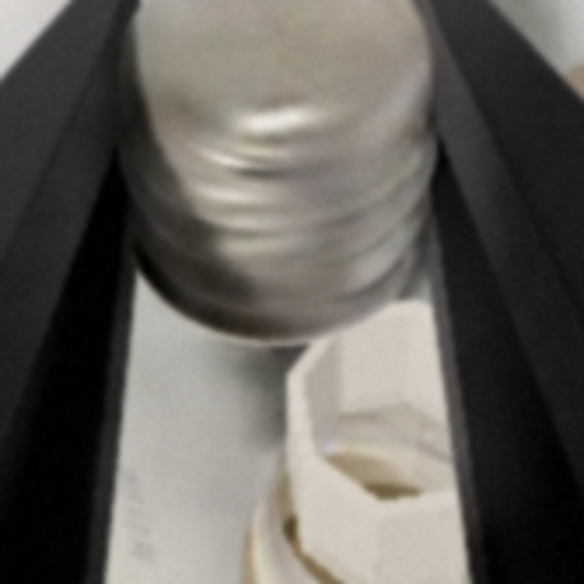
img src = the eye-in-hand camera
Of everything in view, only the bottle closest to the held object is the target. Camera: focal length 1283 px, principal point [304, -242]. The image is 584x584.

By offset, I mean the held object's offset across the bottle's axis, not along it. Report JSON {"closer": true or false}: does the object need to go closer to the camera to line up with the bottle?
{"closer": true}
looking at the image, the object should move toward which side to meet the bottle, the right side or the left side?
the right side
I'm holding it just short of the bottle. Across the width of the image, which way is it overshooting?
To the left.
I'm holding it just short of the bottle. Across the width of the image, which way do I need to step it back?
To the right.
